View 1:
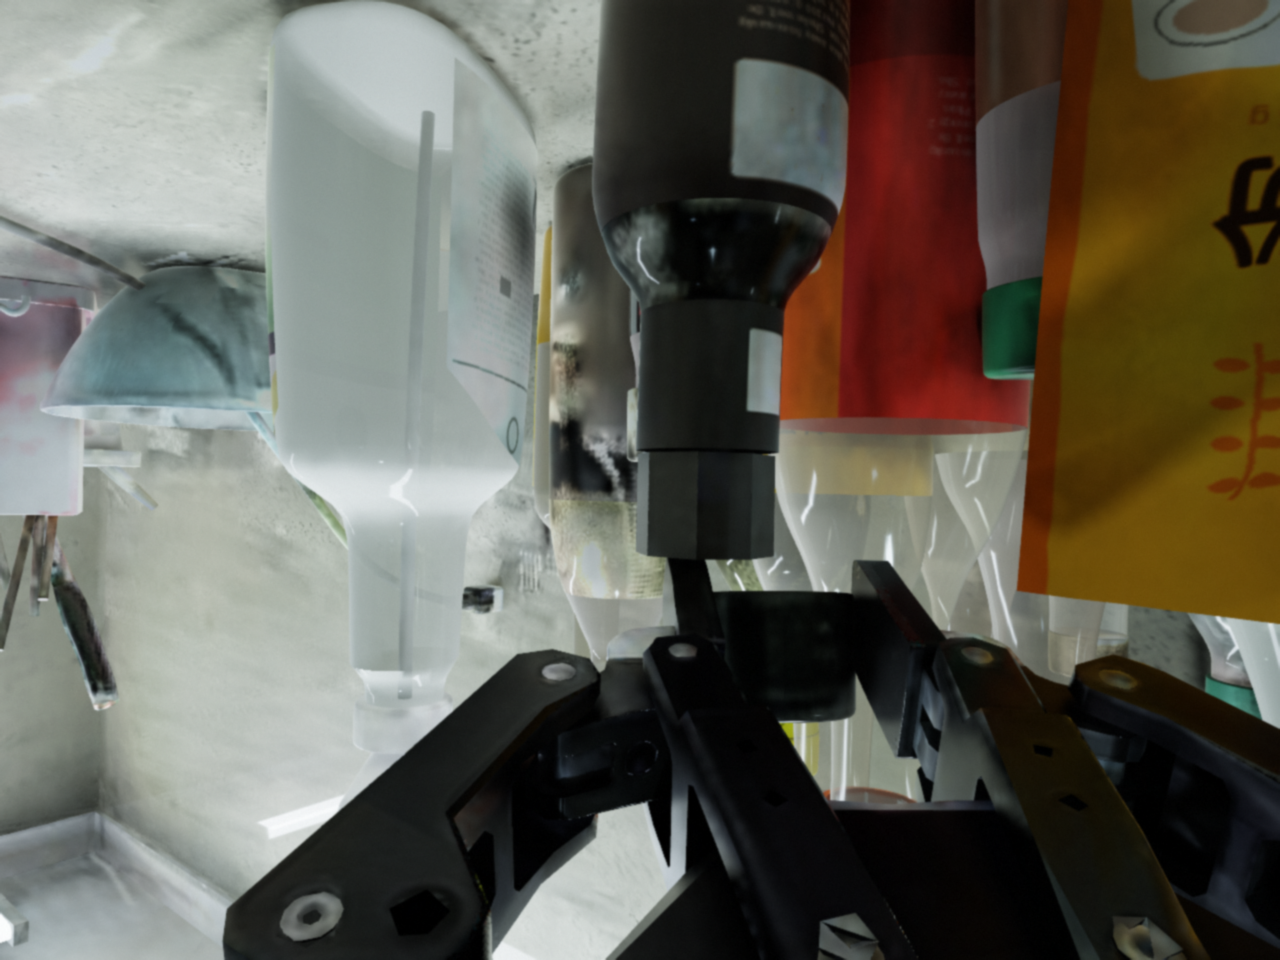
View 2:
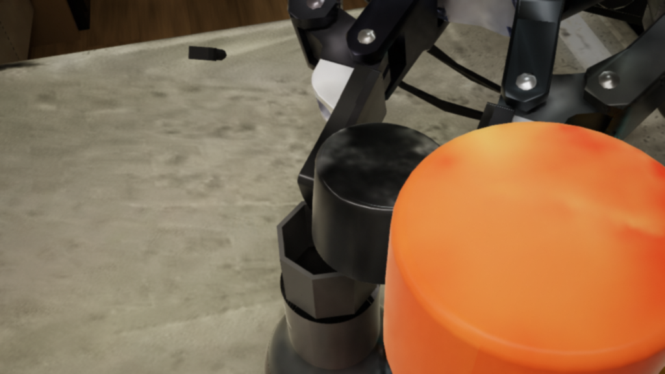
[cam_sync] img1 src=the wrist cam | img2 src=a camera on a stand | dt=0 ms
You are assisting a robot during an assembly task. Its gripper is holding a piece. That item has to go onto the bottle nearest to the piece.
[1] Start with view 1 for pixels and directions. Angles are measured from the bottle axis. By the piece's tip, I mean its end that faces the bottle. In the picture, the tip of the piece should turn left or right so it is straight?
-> right
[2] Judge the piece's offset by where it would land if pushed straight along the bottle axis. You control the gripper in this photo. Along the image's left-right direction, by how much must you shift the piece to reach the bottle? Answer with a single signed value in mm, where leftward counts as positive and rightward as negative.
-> +14 mm
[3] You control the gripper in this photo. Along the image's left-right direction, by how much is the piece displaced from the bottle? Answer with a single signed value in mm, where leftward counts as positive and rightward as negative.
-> -14 mm
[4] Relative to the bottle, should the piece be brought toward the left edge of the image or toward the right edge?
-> It should be brought toward the left edge.
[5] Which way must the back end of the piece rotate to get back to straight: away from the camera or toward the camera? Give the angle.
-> Away from the camera, 9°
